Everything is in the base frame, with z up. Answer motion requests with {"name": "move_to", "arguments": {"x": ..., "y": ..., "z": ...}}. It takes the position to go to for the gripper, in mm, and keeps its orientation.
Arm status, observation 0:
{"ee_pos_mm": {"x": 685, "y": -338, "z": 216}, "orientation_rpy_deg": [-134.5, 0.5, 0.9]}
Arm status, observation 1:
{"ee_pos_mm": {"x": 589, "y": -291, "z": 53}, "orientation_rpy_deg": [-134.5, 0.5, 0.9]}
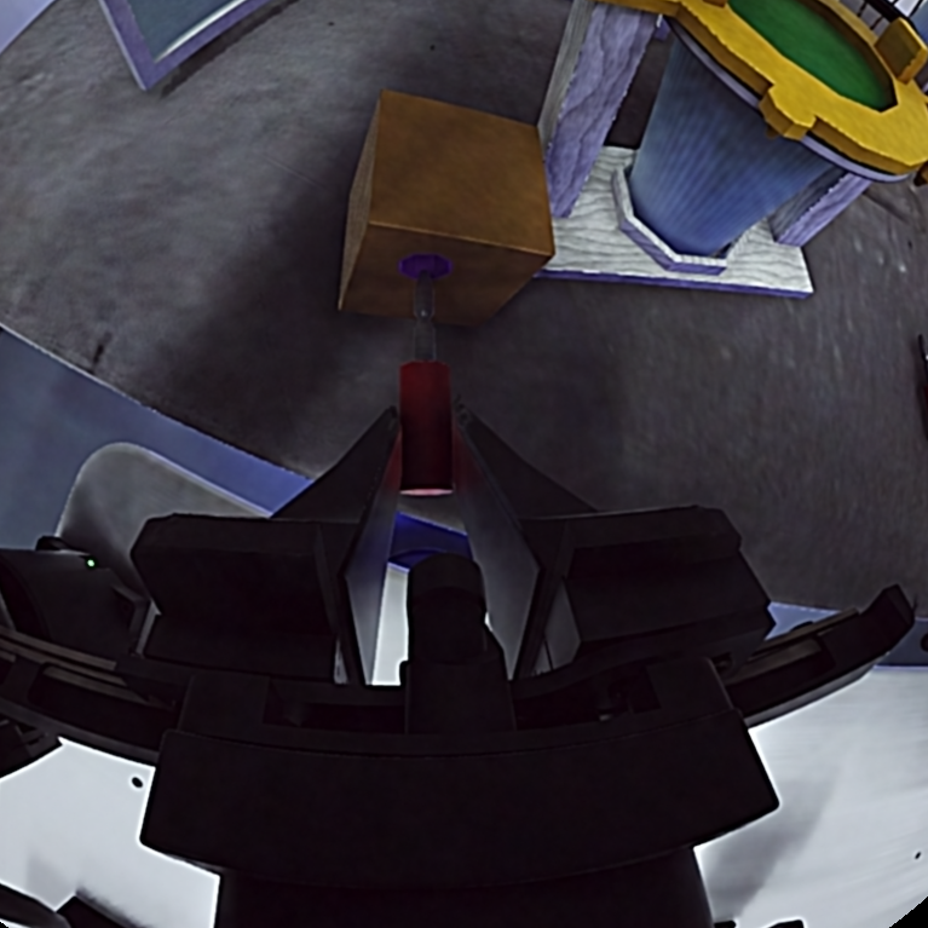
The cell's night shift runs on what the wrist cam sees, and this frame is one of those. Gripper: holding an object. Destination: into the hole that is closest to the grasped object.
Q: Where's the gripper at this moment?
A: {"x": 589, "y": -291, "z": 53}
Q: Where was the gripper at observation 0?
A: {"x": 685, "y": -338, "z": 216}
